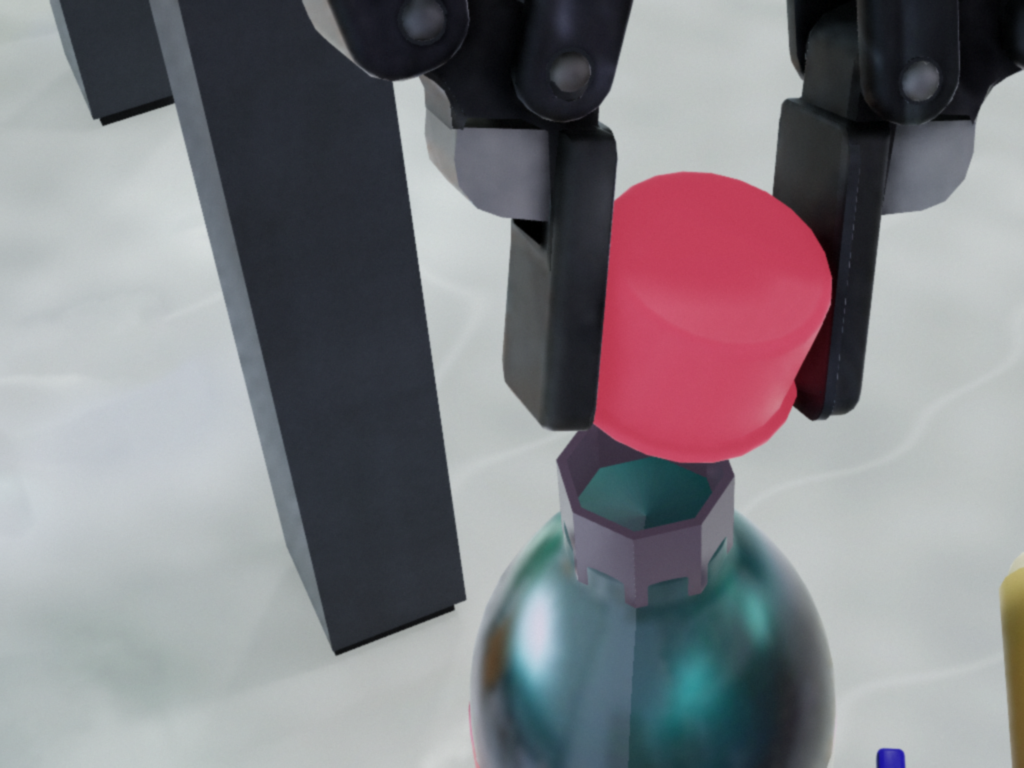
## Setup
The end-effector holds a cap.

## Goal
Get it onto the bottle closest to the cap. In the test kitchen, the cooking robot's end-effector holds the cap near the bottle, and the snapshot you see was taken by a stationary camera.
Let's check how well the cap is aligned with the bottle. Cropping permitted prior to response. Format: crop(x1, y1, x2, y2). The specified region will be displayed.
crop(320, 140, 900, 720)
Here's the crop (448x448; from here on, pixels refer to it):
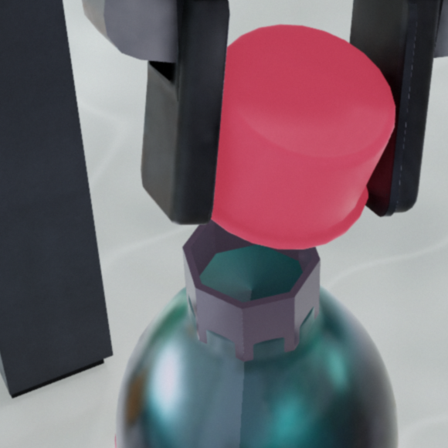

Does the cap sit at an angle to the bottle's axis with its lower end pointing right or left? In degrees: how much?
Left, 15°

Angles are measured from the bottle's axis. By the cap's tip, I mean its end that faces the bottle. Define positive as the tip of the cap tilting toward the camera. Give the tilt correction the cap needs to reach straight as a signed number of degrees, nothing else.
3

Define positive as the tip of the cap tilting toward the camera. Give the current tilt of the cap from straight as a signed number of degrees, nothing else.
-3

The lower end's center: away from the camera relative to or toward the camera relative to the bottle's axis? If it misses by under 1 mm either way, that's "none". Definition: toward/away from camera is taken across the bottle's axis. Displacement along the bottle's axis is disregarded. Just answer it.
Toward

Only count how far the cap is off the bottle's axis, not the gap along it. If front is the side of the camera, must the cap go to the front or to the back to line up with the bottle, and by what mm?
To the back, 9.2 mm.

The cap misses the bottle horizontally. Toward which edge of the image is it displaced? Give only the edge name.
right
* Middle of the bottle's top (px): (250, 252)
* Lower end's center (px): (272, 170)
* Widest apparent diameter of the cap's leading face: 196 px
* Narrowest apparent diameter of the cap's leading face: 146 px
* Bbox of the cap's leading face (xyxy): [177, 95, 366, 251]
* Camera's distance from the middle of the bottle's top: 29.4 cm
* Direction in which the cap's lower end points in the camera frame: [-0.20, 0.60, 0.78]
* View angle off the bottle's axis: 38°
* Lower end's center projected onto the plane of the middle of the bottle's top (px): (273, 291)
